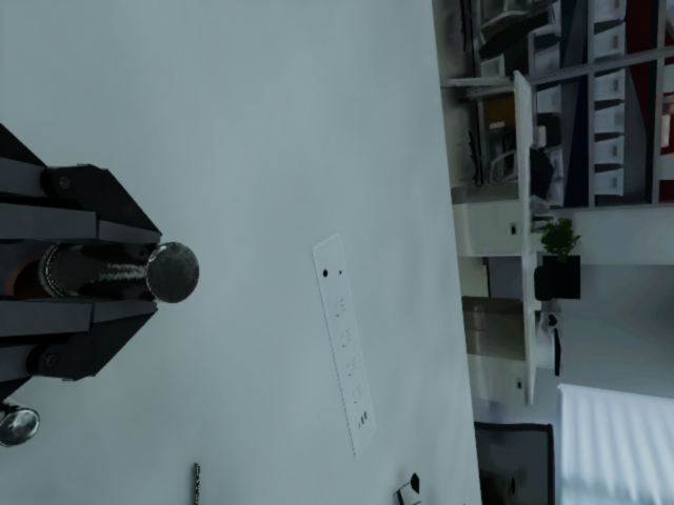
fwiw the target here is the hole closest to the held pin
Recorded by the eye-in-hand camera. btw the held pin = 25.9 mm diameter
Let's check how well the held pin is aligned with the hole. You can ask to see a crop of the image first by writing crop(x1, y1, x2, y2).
crop(0, 140, 260, 400)
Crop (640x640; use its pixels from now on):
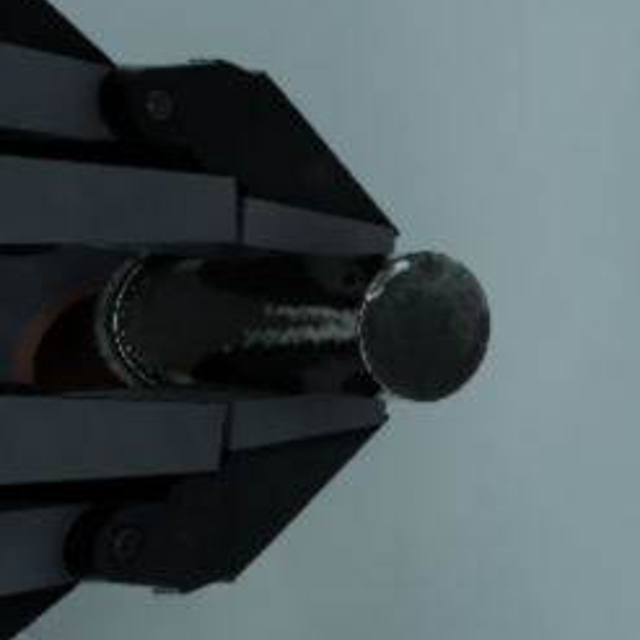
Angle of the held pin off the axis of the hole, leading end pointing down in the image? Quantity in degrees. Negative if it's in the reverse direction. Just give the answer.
0
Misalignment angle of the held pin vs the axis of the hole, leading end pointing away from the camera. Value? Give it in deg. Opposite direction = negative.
-1
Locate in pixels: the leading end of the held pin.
x=181, y=320
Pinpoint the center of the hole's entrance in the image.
x=130, y=366
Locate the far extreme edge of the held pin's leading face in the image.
x=262, y=326
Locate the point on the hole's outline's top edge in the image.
x=141, y=288
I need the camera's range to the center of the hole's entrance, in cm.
20.2 cm
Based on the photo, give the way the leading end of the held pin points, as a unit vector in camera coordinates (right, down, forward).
[-0.86, 0.01, 0.51]
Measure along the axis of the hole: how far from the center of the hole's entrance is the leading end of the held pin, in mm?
15.5 mm
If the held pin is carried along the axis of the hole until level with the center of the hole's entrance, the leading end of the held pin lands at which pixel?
x=138, y=318
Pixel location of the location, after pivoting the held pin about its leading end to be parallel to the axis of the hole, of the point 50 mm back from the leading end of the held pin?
x=359, y=324
